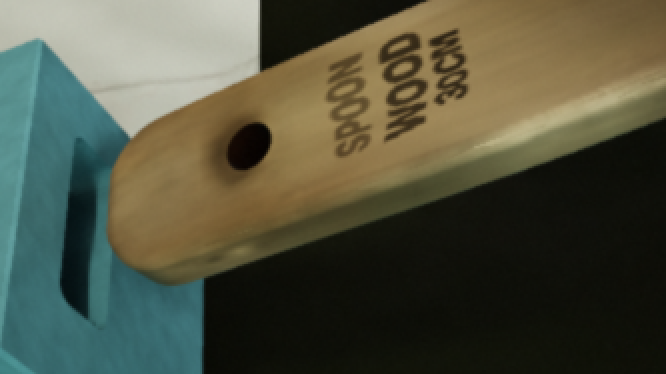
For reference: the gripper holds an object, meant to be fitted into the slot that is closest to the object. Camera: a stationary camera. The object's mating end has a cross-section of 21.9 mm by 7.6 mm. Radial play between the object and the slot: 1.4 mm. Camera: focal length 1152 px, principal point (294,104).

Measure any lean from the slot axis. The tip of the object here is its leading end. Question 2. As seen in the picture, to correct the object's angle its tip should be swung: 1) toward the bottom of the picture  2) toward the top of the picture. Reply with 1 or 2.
2
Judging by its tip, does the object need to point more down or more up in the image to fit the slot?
up
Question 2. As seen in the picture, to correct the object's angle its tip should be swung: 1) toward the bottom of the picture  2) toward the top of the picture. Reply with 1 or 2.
2
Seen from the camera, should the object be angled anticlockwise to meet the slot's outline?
No
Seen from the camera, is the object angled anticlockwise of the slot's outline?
Yes
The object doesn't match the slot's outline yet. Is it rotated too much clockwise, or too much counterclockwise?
It's rotated too much counterclockwise.
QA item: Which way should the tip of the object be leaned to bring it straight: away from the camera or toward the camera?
The tip should be leaned 7.5° toward the camera.
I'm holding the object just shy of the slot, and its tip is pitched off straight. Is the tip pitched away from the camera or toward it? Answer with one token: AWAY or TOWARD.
AWAY
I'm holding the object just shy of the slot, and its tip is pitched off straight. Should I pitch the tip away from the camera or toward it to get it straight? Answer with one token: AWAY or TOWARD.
TOWARD
